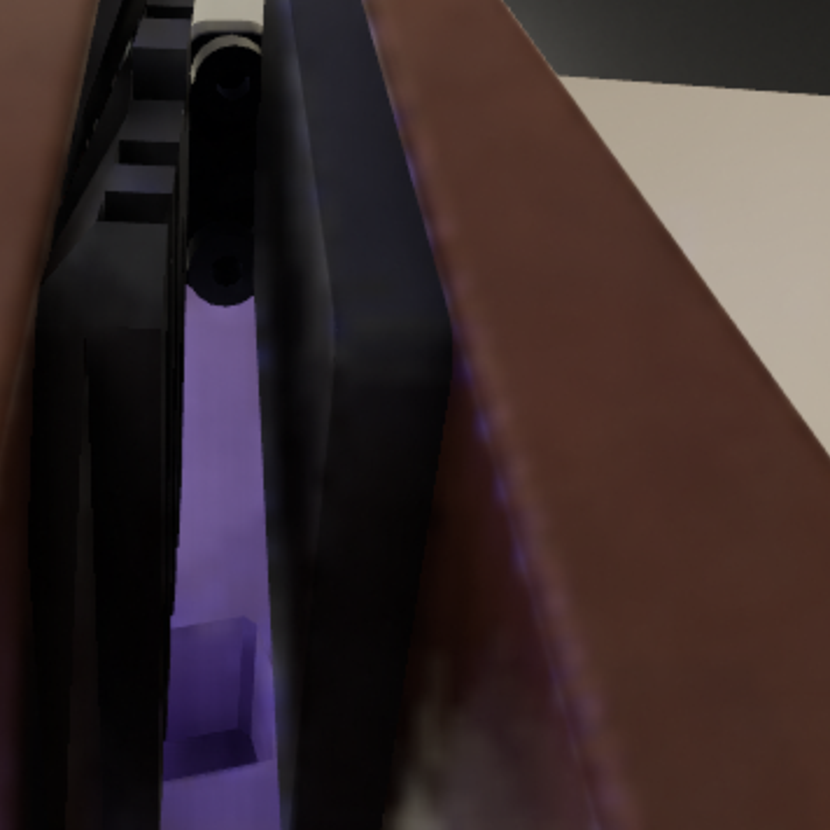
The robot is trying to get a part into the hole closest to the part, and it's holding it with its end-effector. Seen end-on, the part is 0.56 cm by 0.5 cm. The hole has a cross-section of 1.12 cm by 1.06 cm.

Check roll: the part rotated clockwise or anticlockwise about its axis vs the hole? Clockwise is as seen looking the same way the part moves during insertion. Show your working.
Across its leading end, its midline runs from (177, 289) to (264, 288)
Matched to the hole, that would run from (178, 293) to (263, 285)
So it's rolled about 9° clockwise
So: clockwise

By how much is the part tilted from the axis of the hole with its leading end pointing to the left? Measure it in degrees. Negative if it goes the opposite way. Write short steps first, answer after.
Leading end at (221, 288)
10 mm back along its center line: (226, 141)
If it were straight, that would be at (227, 144)
The difference has a component of 1.0 px to the left
At about 16.2 px/mm, that's 1.0 / 16.2 = 0.1 mm
Its back end leans asin(0.1 / 10) = 1° that way, so its leading end points to the right
So: -1

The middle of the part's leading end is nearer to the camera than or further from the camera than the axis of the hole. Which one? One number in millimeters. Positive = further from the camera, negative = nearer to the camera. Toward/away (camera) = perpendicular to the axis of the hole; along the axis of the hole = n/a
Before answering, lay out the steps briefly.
Leading end at (221, 288), hole at (195, 694)
Gap along the axis ≈ 28.5 mm
Pushed straight in, it lands at (205, 648)
Its miss has a component of 45.9 px further from the camera
Scale that way ≈ 13.12 px/mm
Offset = 45.9 / 13.12 = 3.5 mm
So: 3.5

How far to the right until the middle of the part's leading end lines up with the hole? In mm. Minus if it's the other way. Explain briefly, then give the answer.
Leading end at (221, 288), hole at (195, 694)
Gap along the axis ≈ 28.5 mm
Pushed straight in, it lands at (205, 648)
Its miss has a component of 8.2 px to the right
Scale that way ≈ 14.57 px/mm
Offset = 8.2 / 14.57 = 0.6 mm
So: -0.6

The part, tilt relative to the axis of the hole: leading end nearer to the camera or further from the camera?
nearer

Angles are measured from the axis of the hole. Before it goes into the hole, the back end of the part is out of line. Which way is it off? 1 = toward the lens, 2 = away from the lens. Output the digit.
2

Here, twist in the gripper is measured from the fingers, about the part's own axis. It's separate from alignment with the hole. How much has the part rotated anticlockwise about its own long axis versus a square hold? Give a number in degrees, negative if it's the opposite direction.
5

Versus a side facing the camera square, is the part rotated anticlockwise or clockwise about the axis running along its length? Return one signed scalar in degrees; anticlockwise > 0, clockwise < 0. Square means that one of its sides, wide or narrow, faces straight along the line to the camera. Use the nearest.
7

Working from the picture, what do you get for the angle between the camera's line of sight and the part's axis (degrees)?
61°
